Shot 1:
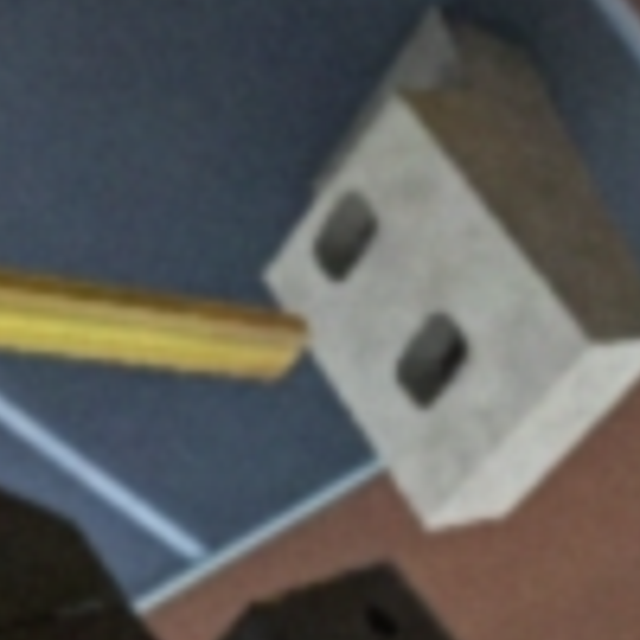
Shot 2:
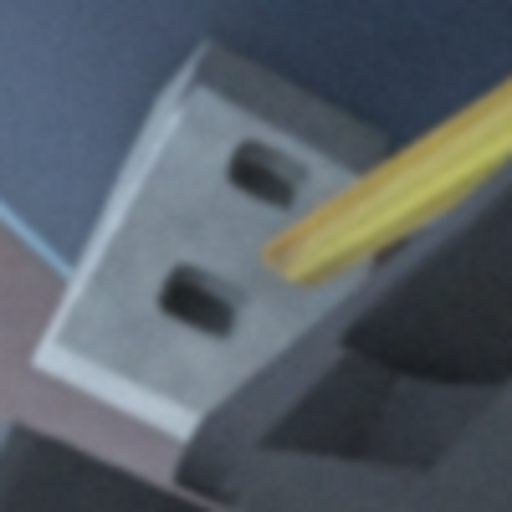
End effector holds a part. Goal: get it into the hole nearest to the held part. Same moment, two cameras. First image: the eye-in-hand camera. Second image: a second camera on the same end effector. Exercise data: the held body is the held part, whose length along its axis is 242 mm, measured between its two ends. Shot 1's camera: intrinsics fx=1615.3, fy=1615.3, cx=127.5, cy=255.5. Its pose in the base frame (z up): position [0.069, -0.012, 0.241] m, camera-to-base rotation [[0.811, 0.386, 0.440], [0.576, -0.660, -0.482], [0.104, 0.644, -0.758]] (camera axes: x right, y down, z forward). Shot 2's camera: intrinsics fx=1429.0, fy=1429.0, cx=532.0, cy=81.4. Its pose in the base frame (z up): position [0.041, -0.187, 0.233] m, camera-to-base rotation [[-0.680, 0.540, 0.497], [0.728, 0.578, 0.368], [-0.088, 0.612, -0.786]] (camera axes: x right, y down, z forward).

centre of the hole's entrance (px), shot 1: (430,360)
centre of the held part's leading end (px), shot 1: (287,347)
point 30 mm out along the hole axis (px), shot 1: (289,372)
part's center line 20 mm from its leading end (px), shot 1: (178,333)
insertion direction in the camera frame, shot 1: [0.79, -0.02, 0.61]
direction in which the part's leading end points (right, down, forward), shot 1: [0.79, 0.13, 0.61]
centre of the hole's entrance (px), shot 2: (205,300)
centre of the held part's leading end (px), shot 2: (292,264)
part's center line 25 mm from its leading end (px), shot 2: (370,214)
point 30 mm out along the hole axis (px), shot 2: (256,259)
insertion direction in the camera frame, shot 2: [-0.45, 0.34, 0.82]
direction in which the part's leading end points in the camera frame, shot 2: [-0.57, 0.38, 0.73]
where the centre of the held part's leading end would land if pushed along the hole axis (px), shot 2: (232,310)
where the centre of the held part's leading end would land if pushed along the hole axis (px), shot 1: (445,335)

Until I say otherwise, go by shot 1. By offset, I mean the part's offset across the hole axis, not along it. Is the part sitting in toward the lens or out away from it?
in

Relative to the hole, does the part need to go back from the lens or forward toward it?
Back from the lens, 3.4 mm.

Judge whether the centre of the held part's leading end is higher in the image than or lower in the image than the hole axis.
higher

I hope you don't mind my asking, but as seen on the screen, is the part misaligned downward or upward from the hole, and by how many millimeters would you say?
Upward, 3.6 mm

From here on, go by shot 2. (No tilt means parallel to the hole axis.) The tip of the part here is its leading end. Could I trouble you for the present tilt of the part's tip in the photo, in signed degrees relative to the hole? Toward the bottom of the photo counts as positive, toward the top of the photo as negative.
+4°
